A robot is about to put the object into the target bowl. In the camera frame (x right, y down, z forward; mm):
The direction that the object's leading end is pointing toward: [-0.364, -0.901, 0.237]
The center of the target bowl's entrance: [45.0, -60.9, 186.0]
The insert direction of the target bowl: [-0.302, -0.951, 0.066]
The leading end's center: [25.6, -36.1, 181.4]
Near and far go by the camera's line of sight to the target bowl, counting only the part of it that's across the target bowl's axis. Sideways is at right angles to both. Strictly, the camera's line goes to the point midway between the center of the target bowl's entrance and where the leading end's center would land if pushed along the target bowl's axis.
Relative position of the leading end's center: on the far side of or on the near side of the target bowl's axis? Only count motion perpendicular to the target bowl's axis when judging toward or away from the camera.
Near side

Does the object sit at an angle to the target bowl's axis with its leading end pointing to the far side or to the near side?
Far side

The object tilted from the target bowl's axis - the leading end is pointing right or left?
Left

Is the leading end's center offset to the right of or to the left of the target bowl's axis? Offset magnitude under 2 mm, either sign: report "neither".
Left
